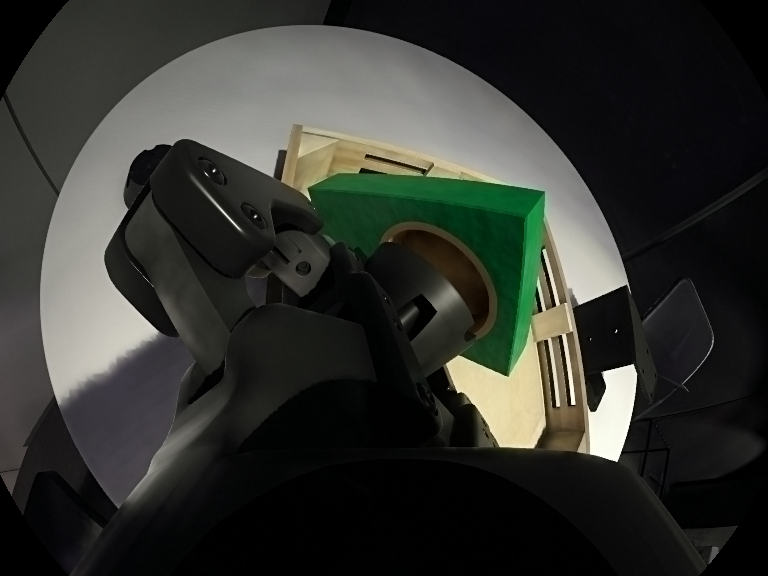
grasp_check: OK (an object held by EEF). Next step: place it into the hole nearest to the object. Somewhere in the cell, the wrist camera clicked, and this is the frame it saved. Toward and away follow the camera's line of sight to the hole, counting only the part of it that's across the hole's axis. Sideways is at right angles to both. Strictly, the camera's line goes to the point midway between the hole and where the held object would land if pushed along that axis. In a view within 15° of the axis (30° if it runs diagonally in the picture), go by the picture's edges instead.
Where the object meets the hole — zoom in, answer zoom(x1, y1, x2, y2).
zoom(340, 200, 550, 410)
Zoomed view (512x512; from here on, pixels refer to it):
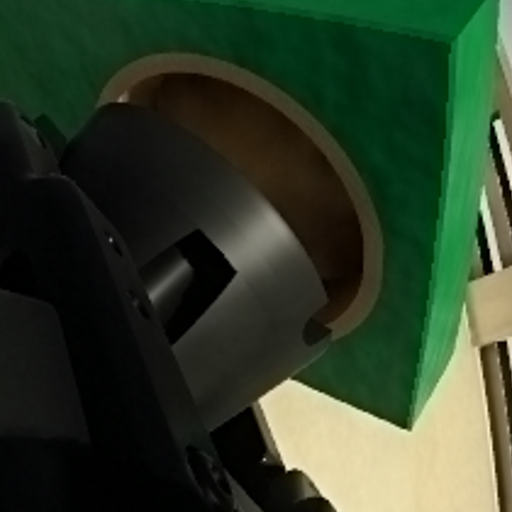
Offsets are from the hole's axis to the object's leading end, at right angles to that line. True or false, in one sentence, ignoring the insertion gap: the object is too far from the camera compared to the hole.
False, it is not too far from the camera.
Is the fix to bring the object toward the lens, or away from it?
Away from the lens, 4.8 mm.
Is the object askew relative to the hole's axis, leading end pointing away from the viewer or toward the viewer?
toward
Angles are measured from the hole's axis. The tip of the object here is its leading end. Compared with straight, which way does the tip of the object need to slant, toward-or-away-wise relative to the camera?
Away from the camera
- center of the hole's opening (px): (223, 213)
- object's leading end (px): (201, 239)
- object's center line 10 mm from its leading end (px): (163, 273)
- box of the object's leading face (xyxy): [88, 102, 331, 359]
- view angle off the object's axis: 69°
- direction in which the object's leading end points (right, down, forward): [0.72, -0.63, 0.29]
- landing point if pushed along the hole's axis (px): (235, 203)
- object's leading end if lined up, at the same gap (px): (189, 247)
